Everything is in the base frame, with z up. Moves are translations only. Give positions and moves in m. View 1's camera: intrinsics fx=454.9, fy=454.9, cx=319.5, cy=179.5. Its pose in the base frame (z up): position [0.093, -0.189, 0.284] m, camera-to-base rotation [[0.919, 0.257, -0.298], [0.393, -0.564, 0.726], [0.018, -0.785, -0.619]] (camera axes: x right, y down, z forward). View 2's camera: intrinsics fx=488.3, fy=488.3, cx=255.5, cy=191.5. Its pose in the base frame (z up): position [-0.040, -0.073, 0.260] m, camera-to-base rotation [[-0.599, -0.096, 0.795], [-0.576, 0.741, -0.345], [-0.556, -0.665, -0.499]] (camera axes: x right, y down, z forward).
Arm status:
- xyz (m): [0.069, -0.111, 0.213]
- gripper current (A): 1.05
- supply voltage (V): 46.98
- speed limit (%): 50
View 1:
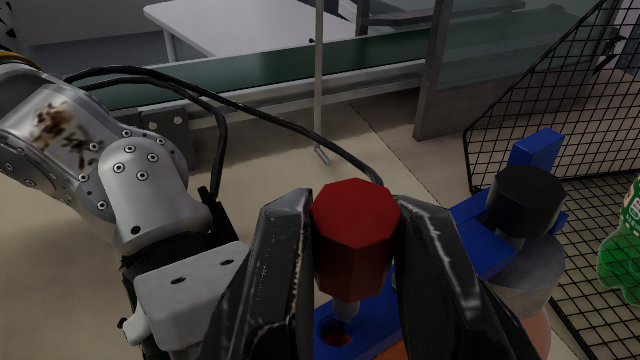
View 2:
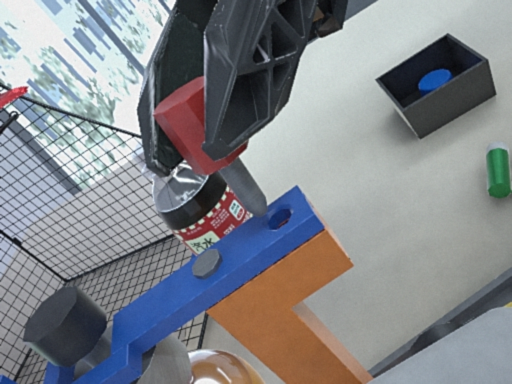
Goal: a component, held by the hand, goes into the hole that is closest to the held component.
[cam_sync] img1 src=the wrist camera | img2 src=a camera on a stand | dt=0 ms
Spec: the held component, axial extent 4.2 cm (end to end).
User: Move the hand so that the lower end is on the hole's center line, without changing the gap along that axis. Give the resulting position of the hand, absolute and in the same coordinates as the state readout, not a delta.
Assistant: [0.068, -0.113, 0.213]
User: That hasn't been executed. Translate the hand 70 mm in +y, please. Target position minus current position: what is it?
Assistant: [0.000, 0.070, 0.000]
